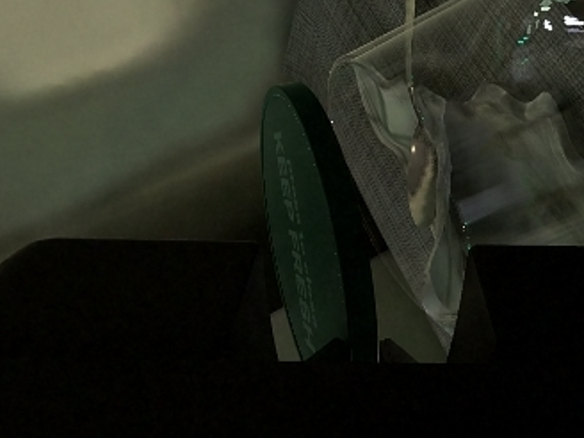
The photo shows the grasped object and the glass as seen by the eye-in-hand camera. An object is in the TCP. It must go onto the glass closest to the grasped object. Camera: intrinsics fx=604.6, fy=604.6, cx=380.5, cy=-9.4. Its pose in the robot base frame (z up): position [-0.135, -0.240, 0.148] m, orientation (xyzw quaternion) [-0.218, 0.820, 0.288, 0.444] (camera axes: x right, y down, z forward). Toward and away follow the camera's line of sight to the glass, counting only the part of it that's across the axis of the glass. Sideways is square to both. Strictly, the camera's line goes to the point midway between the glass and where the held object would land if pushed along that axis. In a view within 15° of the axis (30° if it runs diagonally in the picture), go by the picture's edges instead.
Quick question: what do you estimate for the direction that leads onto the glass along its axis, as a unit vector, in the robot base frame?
[0.00, 0.00, -1.00]

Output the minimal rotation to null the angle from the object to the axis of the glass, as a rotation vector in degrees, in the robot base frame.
[-5, -10, 0]

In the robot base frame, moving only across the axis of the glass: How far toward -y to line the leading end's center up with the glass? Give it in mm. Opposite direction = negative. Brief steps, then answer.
Move toward the bottom of the picture ≈ -2.5 mm, along [-0.92, 0.40, 0.00]
Move away from the viewer ≈ -31.4 mm, along [0.40, 0.92, 0.00]
y: -2.5 × 0.4 + -31.4 × 0.92 = -29.9 mm
Answer: +29.9

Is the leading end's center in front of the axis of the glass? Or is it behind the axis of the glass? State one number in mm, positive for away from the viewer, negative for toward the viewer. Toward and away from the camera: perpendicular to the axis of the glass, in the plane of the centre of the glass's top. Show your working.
Leading end at (318, 231), glass at (387, 186)
Gap along the axis ≈ 13.6 mm
Pushed straight on, it lands at (359, 211)
Its miss has a component of 35.9 px away from the viewer
Scale that way ≈ 1.14 px/mm
Offset = 35.9 / 1.14 = 31.5 mm
Answer: +31.5

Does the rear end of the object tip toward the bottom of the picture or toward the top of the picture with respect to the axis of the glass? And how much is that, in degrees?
Up, 11 deg

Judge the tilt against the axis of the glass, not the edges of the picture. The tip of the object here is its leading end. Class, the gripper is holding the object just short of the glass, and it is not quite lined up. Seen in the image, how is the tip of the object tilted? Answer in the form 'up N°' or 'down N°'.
down 11°

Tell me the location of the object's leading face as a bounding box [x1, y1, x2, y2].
[279, 81, 378, 405]

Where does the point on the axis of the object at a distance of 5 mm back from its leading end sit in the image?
(301, 236)

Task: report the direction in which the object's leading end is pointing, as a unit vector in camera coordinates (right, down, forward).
[0.92, -0.11, 0.39]

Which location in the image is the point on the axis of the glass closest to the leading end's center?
(340, 209)

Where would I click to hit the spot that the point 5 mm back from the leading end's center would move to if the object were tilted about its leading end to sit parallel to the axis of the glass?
(302, 239)

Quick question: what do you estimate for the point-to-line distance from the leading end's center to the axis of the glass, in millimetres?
31.5 mm

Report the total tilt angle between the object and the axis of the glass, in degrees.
11 deg
